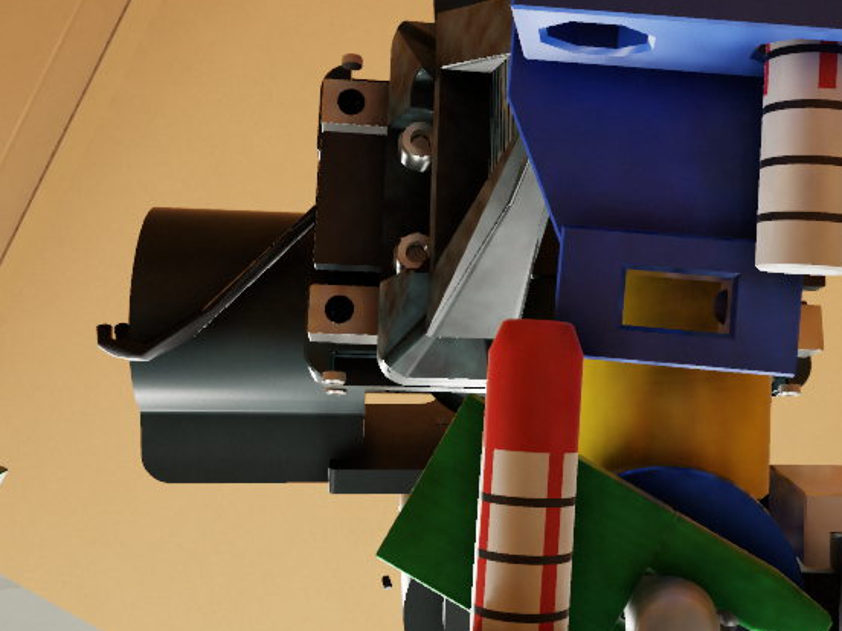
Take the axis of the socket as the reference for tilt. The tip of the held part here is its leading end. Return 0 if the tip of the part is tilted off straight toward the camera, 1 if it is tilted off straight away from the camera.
1

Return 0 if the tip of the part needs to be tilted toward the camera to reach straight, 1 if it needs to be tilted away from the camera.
0

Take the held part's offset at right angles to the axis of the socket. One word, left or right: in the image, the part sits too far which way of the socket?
left

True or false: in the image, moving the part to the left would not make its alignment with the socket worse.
False

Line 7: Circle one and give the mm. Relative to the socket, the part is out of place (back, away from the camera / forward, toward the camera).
Back, away from the camera, 2.9 mm

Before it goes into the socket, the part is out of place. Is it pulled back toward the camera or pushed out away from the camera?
Pushed out
